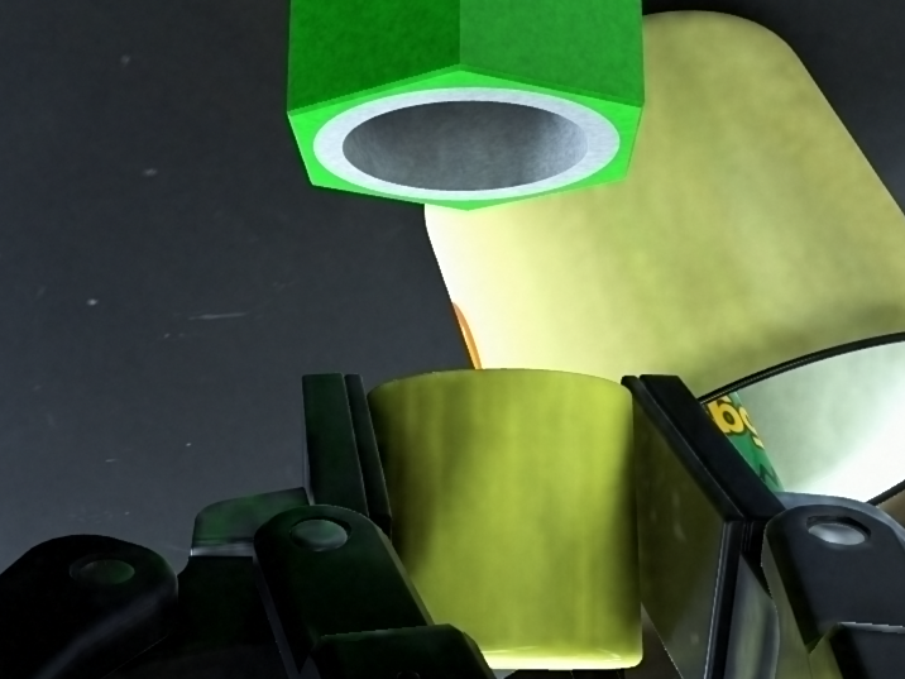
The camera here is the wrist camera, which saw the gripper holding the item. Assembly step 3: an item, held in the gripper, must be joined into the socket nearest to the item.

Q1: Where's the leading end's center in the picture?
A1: [496, 398]
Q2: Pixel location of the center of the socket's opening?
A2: [464, 149]
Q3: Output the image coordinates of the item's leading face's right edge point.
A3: [631, 397]
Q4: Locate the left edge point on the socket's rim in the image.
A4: [342, 151]
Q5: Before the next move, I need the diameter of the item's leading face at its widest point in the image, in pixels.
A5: 265 px
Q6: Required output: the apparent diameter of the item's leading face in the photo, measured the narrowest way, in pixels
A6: 56 px
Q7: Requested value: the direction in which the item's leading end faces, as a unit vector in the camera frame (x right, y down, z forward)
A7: [0.03, -0.96, 0.28]
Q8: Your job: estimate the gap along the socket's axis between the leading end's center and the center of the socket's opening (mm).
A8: 34.3 mm
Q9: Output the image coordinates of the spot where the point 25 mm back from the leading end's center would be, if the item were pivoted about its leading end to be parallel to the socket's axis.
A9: [497, 619]
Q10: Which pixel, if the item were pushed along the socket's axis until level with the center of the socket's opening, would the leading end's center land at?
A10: [495, 121]
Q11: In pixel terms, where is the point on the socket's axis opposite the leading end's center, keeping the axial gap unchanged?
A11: [463, 412]
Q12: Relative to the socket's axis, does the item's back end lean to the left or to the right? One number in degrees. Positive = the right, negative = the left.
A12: 1
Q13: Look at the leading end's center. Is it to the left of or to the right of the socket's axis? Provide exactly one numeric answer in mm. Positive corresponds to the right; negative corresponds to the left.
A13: 3.9
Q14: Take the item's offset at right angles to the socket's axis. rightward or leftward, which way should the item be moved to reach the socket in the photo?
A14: leftward
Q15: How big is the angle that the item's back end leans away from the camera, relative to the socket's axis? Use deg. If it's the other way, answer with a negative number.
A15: -1
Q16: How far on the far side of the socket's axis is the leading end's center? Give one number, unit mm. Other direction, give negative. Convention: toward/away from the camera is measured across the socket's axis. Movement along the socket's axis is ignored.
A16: -9.0
